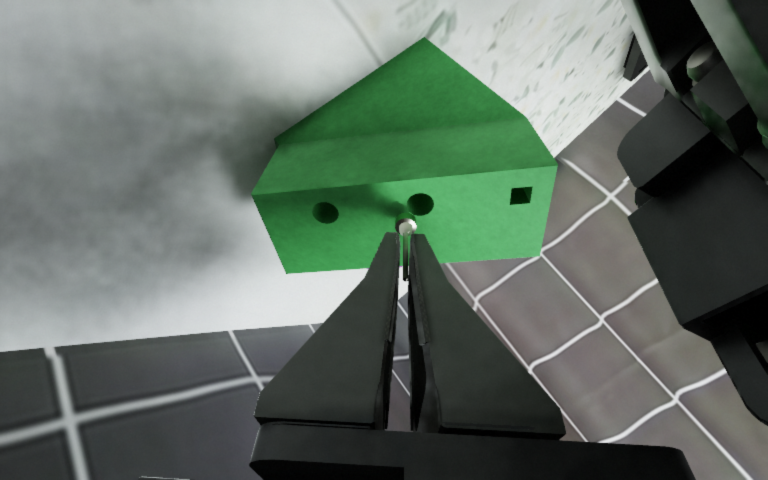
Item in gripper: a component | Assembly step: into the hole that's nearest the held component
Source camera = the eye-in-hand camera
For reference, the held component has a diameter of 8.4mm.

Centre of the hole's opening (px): (420, 204)
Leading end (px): (405, 221)
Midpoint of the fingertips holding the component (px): (404, 245)
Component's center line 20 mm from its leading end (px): (405, 253)
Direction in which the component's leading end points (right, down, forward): [0.05, -0.61, 0.79]
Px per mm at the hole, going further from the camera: 2.0
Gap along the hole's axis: 5.4 mm
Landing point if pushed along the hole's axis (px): (405, 213)
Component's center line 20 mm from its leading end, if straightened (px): (406, 255)

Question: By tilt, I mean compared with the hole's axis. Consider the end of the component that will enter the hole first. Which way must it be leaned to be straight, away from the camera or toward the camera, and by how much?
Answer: Toward the camera, 2.9°

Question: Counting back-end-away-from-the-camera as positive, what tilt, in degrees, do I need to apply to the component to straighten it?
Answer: 2.9 degrees

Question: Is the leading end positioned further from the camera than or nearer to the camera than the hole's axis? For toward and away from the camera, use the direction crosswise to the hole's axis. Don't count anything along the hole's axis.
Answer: Further

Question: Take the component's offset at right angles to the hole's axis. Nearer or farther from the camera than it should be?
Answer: farther

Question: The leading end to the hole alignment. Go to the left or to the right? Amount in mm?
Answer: 6.0 mm right
